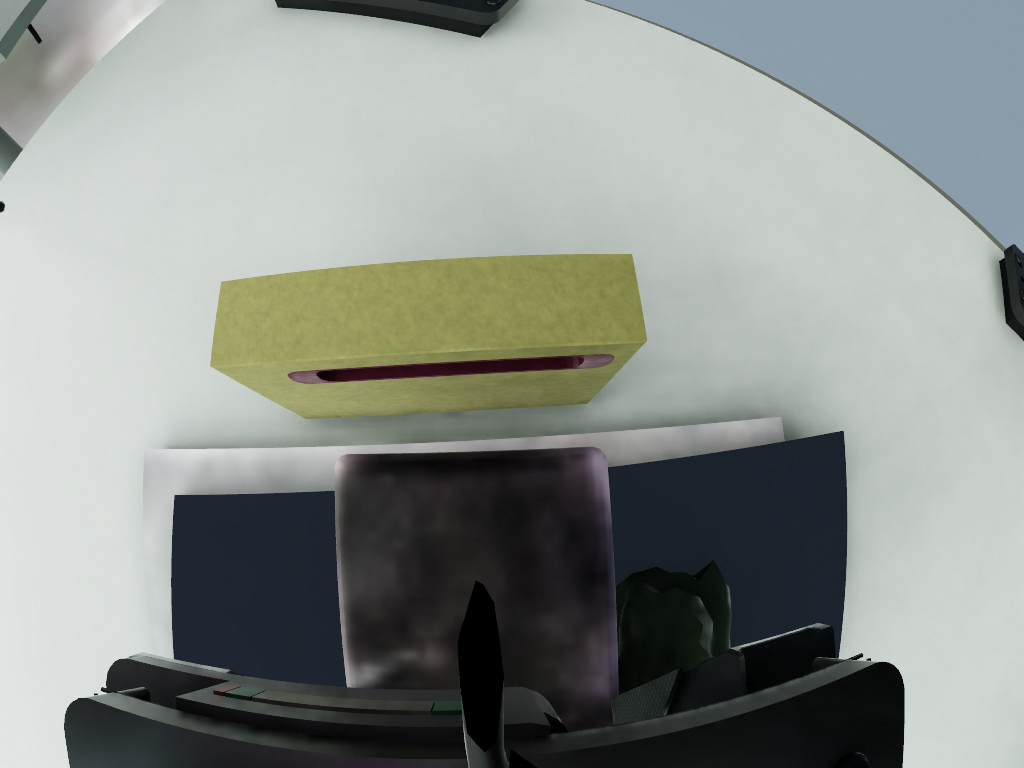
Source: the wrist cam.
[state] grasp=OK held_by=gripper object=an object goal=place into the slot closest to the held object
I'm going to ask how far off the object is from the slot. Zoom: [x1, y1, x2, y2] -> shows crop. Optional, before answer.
[80, 208, 640, 768]
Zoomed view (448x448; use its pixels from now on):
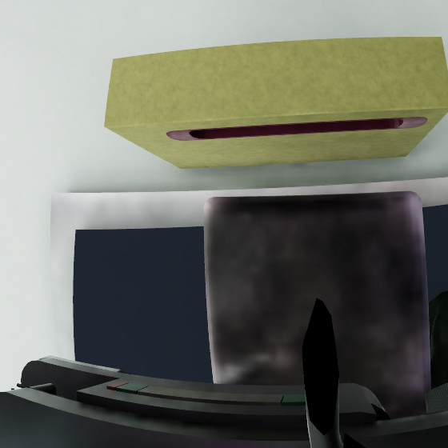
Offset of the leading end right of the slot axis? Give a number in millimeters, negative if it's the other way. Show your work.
Leading end at [311, 194], slot at [294, 129]
Gap along the axis ≈ 23.8 mm
Pushed straight in, it lands at [308, 128]
Its miss has a component of 13.6 px right
Scale that way ≈ 2.8 px/mm
Offset = 13.6 / 2.8 = 4.9 mm
Final answer: 4.9
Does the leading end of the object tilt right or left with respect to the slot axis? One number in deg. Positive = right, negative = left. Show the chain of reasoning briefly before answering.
Leading end at [311, 194]
30 mm back along its center line: [315, 282]
If it were straight, that would be at [317, 282]
The difference has a component of 1.8 px left
At about 2.97 px/mm, that's 1.8 / 2.97 = 0.6 mm
Its tail end leans asin(0.6 / 30) = 1° that way, so its leading end points right
Final answer: 1
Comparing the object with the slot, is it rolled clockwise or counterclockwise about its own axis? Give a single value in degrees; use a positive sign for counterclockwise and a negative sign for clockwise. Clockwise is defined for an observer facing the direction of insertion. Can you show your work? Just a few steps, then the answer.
Across its leading end, its midline runs from [207, 197] to [416, 190]
Matched to the slot, that would run from [208, 197] to [417, 189]
So it's rolled about 2° clockwise
Final answer: -2
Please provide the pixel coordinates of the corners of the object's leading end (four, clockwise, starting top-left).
[204, 195], [419, 188], [413, 191], [210, 198]
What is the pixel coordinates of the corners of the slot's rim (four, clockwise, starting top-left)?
[185, 131], [405, 118], [399, 127], [195, 139]
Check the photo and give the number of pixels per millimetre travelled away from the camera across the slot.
0.8
